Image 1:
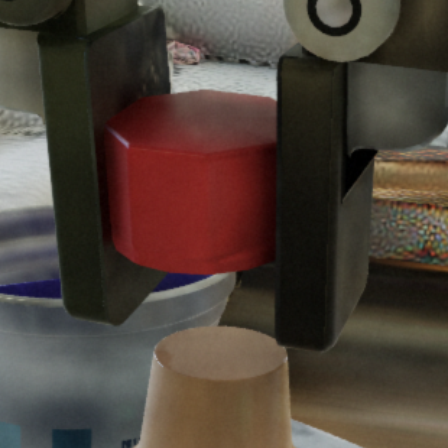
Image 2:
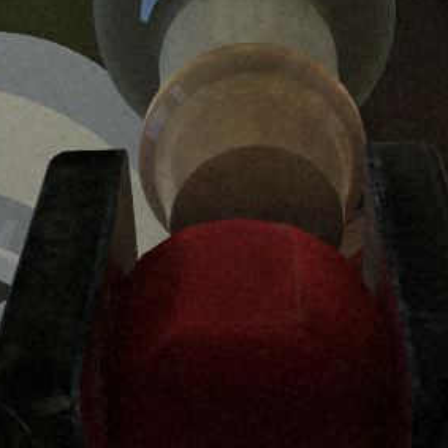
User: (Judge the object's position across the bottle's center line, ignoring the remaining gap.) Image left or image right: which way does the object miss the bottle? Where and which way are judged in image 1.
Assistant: Image left
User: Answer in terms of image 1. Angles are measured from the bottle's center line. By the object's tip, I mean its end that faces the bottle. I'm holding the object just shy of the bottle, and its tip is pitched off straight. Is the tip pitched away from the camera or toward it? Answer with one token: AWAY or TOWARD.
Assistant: AWAY
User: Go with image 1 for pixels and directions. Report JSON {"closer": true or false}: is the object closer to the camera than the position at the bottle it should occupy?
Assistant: {"closer": true}
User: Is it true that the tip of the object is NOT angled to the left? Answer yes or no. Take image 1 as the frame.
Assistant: yes
